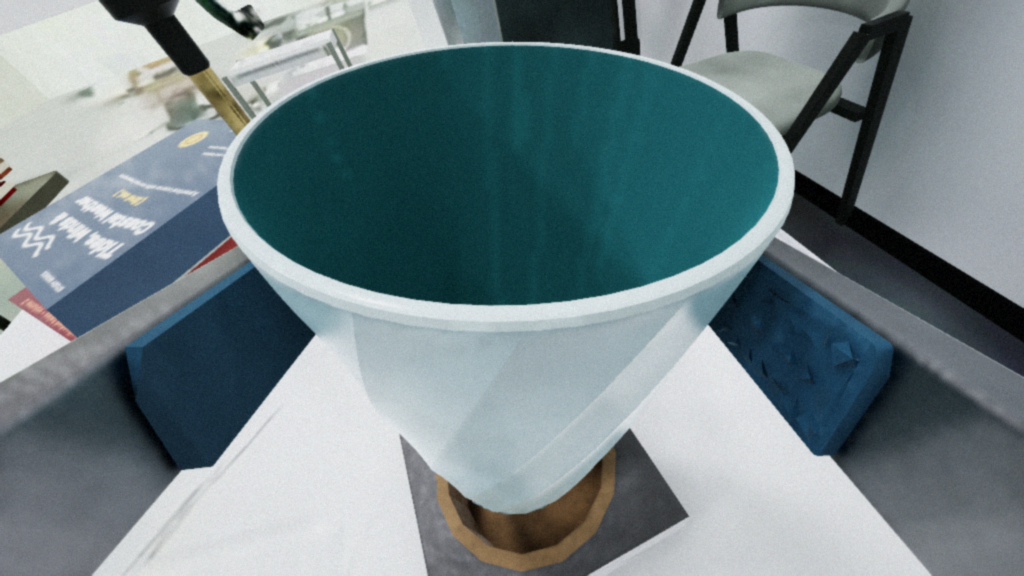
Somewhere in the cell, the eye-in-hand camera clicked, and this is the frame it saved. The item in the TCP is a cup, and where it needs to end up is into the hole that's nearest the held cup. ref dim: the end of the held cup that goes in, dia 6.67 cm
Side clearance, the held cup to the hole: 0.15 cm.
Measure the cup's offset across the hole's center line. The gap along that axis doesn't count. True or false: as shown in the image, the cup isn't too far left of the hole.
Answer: True

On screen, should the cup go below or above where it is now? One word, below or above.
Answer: below

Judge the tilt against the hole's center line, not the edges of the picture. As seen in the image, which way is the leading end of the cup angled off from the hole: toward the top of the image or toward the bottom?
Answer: bottom

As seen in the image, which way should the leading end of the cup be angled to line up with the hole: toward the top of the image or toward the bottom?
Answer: top

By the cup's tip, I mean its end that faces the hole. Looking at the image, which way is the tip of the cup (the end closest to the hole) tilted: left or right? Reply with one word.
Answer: left

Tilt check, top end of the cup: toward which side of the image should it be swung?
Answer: Left
